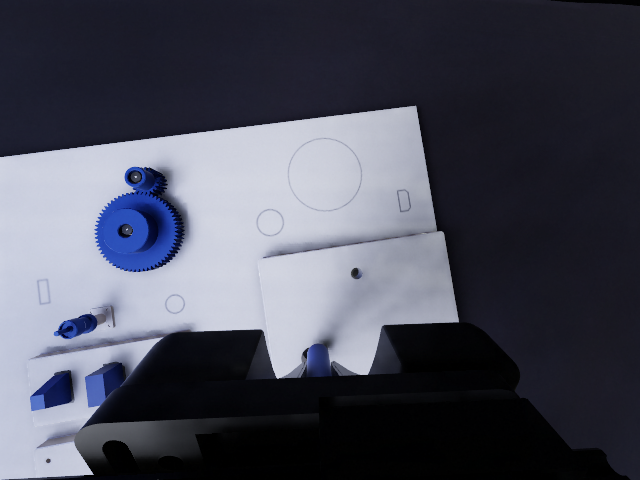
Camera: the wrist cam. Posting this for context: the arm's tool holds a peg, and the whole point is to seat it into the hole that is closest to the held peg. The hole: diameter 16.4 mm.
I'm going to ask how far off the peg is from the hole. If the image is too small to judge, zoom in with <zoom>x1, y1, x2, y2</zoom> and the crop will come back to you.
<zoom>260, 310, 360, 410</zoom>
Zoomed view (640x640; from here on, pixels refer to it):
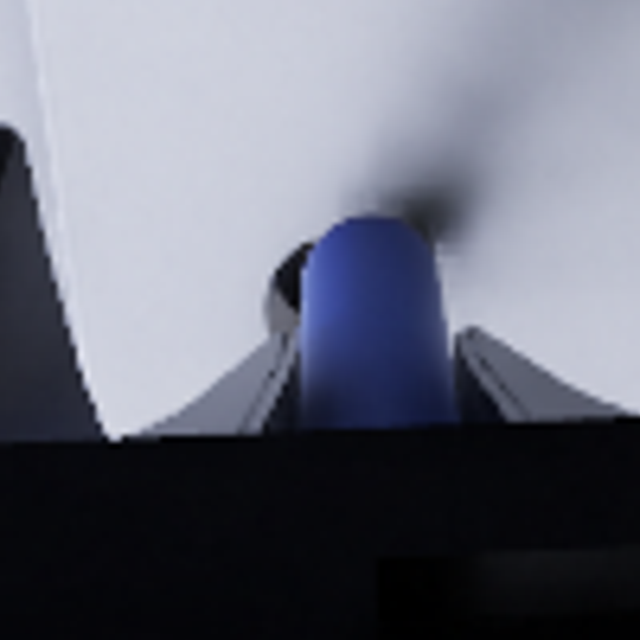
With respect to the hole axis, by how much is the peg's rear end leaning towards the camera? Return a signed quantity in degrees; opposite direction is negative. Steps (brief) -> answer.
If it were straight, the peg would be seen about 25° from end-on
It's seen about 24° from end-on
Its rear end leans 25 - 24 = 1° nearer to the camera, so its leading end points further from the camera
Answer: 1
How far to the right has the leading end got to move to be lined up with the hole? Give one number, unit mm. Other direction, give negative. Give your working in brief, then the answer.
Leading end at [371, 282], hole at [335, 308]
Gap along the axis ≈ 7.1 mm
Pushed straight in, it lands at [369, 254]
Its miss has a component of 36.0 px to the right
Scale that way ≈ 8.36 px/mm
Offset = 36.0 / 8.36 = 4.3 mm
Answer: -4.3
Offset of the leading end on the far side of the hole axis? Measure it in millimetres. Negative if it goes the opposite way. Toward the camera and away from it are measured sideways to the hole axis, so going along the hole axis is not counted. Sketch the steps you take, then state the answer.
Leading end at [371, 282], hole at [335, 308]
Gap along the axis ≈ 7.1 mm
Pushed straight in, it lands at [369, 254]
Its miss has a component of 51.2 px nearer to the camera
Scale that way ≈ 8.49 px/mm
Offset = 51.2 / 8.49 = 6.0 mm
Answer: -6.0
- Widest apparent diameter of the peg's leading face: 140 px
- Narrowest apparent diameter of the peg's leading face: 136 px
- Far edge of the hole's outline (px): [338, 380]
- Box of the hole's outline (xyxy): [265, 237, 405, 379]
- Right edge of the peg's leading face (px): [439, 277]
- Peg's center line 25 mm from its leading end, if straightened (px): [379, 400]
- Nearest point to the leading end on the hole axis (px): [336, 337]
